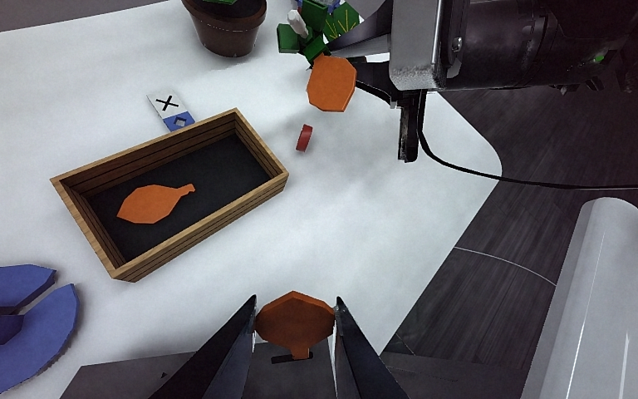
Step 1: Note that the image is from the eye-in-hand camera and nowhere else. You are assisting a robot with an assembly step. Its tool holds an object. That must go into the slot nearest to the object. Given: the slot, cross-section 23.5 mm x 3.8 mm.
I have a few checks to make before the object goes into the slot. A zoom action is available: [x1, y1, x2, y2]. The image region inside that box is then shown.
[190, 159, 430, 399]
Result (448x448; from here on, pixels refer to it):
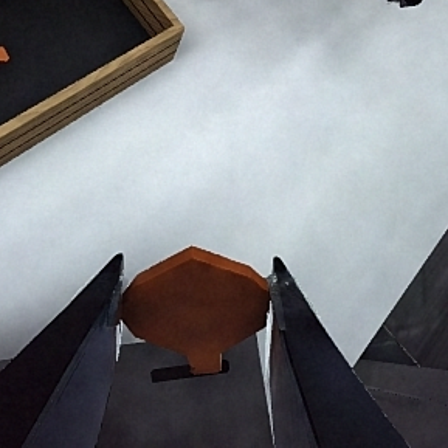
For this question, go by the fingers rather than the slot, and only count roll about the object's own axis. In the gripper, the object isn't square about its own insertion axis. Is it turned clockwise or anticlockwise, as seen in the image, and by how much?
anticlockwise, 4°
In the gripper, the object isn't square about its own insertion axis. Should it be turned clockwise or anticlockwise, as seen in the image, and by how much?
clockwise, 4°
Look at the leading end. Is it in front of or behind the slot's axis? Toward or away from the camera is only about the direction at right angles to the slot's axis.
in front
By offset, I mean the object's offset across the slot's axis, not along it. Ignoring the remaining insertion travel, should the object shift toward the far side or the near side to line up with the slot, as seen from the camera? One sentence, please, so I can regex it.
It should shift toward the far side.
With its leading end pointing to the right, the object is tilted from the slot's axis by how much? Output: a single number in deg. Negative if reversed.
+1
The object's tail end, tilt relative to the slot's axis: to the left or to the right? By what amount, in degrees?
left, 1°
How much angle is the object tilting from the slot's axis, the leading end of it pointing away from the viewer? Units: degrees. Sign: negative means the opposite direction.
+10
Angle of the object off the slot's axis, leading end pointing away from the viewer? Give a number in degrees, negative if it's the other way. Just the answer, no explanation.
+10
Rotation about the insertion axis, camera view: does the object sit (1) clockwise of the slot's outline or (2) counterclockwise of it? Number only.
1
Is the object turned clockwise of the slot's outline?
Yes.
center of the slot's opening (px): x=190, y=370
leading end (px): x=206, y=367
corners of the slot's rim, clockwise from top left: x=150, y=369, x=228, y=359, x=229, y=372, x=150, y=383
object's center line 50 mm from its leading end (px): x=193, y=272
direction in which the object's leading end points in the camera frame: [0.00, 0.77, 0.64]
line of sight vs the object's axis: 18°
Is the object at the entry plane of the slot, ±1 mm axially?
no
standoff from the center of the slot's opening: 19 mm
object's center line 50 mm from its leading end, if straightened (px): x=195, y=233
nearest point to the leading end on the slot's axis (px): x=185, y=332
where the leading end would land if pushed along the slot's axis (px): x=209, y=405
